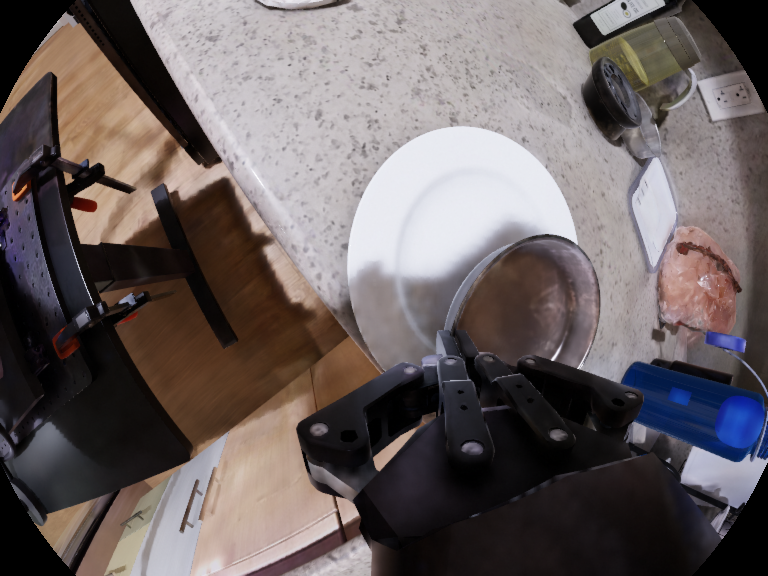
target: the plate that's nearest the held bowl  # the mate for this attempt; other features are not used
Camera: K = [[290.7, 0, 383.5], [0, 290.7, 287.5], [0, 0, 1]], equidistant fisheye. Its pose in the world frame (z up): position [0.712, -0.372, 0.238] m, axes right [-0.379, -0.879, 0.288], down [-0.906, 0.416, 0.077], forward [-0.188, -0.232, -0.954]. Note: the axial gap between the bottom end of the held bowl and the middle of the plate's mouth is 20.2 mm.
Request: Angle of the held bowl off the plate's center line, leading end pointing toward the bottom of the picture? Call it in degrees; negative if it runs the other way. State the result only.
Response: -9
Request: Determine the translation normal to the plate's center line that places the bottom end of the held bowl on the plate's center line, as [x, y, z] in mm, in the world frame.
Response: [39.1, -11.4, 0.0]
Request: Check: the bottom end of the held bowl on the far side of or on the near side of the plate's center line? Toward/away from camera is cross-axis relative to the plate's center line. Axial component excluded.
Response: far side
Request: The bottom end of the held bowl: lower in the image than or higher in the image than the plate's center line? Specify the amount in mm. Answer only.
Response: 39.2 mm lower
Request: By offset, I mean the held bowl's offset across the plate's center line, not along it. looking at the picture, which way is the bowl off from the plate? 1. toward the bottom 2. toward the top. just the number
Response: 1
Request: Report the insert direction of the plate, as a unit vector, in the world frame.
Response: [0.00, 0.00, -1.00]
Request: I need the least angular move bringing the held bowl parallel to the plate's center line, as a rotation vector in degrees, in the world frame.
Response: [8, 6, 0]
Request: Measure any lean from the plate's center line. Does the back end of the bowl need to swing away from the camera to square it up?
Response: Yes
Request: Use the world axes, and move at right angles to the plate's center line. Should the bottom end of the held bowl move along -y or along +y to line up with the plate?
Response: -y
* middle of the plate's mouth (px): (495, 267)
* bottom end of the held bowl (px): (515, 325)
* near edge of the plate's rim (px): (357, 241)
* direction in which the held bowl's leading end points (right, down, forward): [-0.21, -0.23, 0.95]
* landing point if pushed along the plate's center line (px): (498, 320)
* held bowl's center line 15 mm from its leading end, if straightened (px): (529, 329)
